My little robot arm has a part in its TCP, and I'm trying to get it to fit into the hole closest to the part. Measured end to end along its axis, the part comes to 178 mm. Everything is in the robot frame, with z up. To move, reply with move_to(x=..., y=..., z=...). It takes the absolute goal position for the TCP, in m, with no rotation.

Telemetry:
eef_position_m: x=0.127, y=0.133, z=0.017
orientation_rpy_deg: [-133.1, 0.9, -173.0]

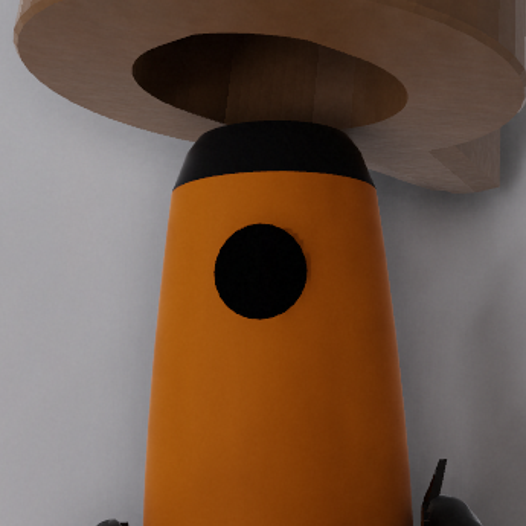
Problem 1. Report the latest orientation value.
[-133.1, 0.9, -173.0]

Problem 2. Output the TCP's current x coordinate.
0.127 m
